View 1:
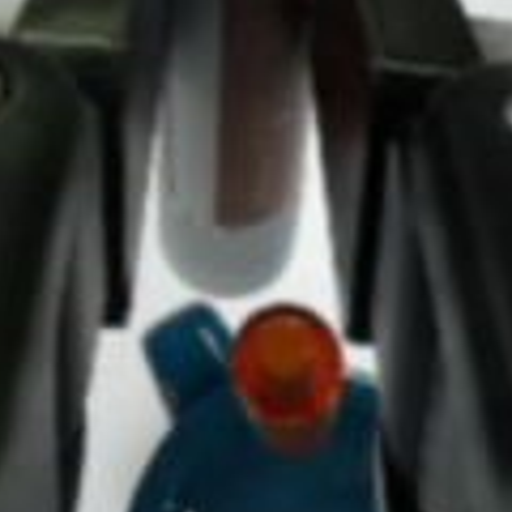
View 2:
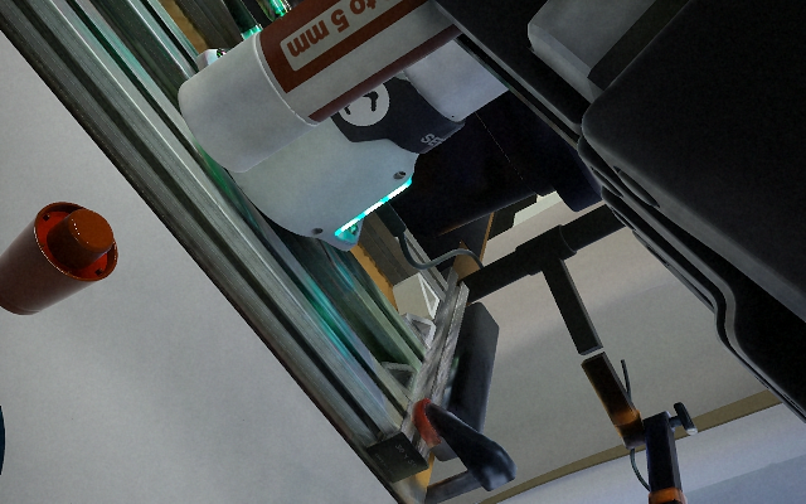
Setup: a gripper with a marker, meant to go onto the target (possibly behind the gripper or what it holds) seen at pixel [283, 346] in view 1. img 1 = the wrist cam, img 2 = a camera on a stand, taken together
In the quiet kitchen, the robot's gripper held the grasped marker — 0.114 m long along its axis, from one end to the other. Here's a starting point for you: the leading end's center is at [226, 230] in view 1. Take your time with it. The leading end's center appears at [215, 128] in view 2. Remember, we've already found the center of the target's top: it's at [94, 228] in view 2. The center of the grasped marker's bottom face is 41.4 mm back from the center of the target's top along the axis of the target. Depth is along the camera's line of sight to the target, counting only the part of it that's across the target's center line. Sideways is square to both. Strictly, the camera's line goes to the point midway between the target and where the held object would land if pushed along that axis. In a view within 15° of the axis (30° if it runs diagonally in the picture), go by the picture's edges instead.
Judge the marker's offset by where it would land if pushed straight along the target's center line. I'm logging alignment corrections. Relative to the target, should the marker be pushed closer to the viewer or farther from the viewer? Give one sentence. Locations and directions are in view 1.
It should be pushed farther from the viewer.
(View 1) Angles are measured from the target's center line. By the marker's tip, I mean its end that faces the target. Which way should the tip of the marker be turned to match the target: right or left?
Right
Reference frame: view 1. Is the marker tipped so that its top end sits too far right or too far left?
right
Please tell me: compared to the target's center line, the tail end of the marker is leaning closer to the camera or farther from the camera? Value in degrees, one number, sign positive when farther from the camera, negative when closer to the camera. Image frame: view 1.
-1.0
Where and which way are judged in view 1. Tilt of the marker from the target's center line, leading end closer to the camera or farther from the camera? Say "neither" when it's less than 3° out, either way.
neither
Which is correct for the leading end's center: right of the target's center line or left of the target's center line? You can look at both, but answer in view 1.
left
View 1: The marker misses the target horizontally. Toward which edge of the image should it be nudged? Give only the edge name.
right
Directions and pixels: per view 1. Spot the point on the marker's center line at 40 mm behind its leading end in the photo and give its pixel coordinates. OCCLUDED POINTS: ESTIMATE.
[237, 37]
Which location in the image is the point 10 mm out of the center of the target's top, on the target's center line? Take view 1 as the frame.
[279, 318]
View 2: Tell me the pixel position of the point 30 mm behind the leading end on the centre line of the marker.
[355, 35]
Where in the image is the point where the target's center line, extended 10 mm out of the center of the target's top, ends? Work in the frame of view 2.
[124, 205]
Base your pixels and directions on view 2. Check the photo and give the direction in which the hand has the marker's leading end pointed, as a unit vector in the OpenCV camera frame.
[-0.84, 0.45, 0.30]
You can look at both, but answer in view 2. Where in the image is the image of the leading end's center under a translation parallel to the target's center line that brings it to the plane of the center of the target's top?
[75, 237]
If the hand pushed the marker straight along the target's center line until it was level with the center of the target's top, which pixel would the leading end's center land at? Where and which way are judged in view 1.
[252, 361]
